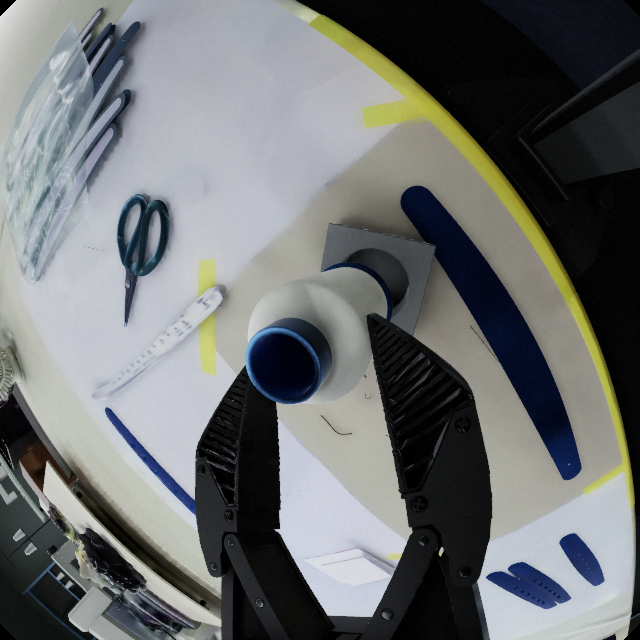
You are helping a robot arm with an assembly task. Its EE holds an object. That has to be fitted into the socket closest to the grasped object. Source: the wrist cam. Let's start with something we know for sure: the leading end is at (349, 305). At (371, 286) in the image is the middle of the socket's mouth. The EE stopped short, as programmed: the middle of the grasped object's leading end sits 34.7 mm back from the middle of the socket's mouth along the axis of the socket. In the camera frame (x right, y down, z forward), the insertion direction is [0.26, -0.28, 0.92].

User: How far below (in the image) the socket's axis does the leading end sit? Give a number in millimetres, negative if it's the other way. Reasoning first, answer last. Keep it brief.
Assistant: Leading end at (349, 305), socket at (371, 286)
Gap along the axis ≈ 34.7 mm
Pushed straight in, it lands at (357, 294)
Its miss has a component of 9.2 px toward the bottom of the picture
Scale that way ≈ 1.27 px/mm
Offset = 9.2 / 1.27 = 7.2 mm
Answer: 7.2

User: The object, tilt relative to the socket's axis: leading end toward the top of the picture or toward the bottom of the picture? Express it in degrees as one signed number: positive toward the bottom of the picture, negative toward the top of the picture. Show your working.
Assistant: Leading end at (349, 305)
50 mm back along its center line: (329, 323)
If it were straight, that would be at (333, 328)
The difference has a component of 4.2 px toward the top of the picture
At about 1.84 px/mm, that's 4.2 / 1.84 = 2.3 mm
Its back end leans asin(2.3 / 50) = 3° that way, so its leading end points toward the bottom of the picture
Answer: 3

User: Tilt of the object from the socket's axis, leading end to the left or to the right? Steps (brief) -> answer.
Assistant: Leading end at (349, 305)
50 mm back along its center line: (329, 323)
If it were straight, that would be at (333, 328)
The difference has a component of 3.8 px to the left
At about 1.9 px/mm, that's 3.8 / 1.9 = 2.0 mm
Its back end leans asin(2.0 / 50) = 2° that way, so its leading end points to the right
Answer: Right

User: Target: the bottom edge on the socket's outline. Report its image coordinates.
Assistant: (369, 322)

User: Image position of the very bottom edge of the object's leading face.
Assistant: (348, 346)

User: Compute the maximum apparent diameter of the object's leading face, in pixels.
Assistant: 86 px

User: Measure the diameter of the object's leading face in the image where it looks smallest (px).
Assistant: 82 px

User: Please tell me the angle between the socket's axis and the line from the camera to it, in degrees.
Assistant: 12°

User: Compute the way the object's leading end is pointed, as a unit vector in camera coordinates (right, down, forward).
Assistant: [0.30, -0.23, 0.93]

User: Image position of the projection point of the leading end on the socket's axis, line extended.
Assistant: (365, 295)
